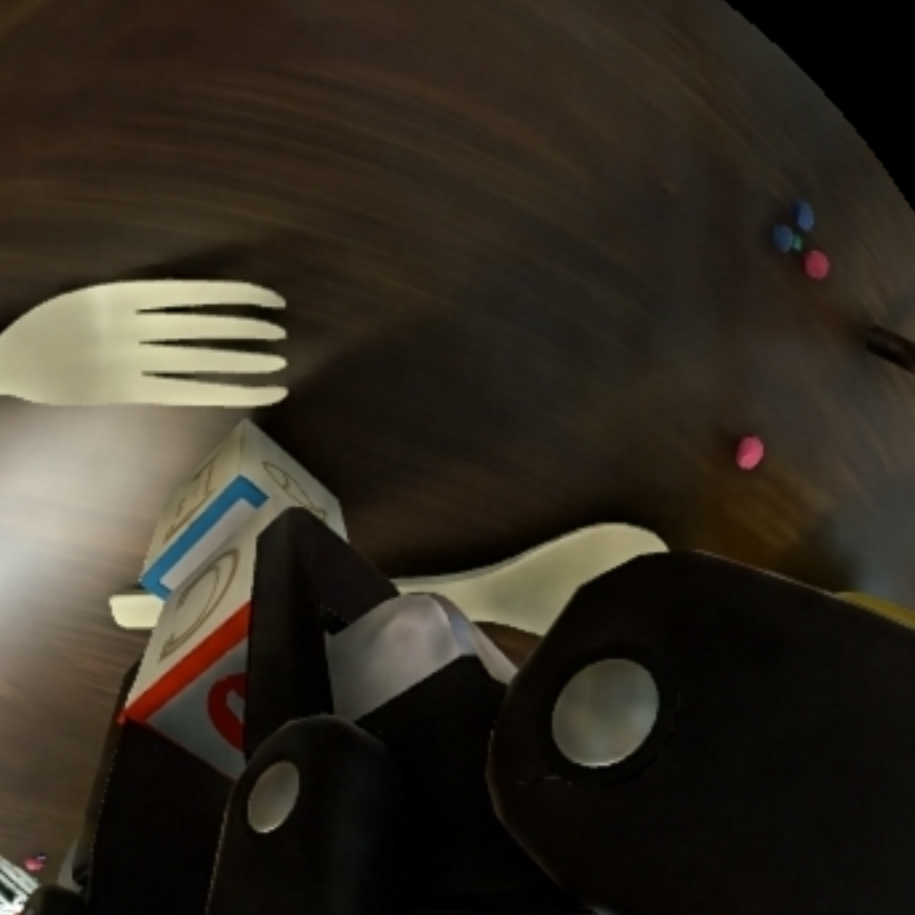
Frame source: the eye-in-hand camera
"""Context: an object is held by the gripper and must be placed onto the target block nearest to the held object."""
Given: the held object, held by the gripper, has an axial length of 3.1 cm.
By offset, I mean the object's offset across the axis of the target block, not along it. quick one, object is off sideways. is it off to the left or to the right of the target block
to the right
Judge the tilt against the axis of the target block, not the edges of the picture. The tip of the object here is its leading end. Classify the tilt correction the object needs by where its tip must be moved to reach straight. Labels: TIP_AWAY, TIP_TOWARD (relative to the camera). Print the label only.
TIP_TOWARD
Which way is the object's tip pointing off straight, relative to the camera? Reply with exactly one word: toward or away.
away
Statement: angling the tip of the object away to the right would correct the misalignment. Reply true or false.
false
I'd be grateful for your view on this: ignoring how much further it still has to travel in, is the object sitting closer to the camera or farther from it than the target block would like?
farther
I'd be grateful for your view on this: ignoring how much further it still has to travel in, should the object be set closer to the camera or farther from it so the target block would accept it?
closer
